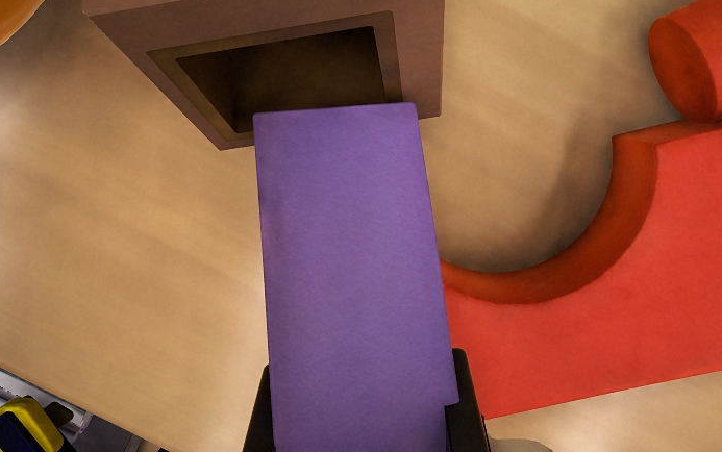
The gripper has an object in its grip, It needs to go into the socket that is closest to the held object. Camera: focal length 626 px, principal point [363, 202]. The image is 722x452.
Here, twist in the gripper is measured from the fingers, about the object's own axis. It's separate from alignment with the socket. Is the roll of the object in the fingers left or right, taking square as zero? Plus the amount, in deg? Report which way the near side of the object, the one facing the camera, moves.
9° right
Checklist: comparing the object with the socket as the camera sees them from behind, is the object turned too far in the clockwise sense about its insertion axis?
Yes
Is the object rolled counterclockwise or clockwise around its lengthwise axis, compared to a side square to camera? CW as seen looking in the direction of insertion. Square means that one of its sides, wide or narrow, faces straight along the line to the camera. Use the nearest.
Clockwise
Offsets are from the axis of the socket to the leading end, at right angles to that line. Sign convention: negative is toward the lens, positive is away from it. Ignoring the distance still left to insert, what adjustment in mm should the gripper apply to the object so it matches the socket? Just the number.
-24.6
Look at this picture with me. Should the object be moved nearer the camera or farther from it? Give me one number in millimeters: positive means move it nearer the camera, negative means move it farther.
+24.6 mm
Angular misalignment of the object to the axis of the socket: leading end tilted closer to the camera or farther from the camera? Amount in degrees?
1° farther
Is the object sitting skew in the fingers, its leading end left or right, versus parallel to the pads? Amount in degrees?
2° left
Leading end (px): [332, 138]
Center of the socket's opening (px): [294, 87]
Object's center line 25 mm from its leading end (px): [342, 235]
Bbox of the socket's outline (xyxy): [173, 24, 388, 133]
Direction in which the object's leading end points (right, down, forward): [-0.12, -0.95, 0.28]
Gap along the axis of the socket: 2.7 mm
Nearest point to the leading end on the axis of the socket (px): [296, 99]
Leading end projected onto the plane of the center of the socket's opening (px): [330, 128]
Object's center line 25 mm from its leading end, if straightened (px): [343, 235]
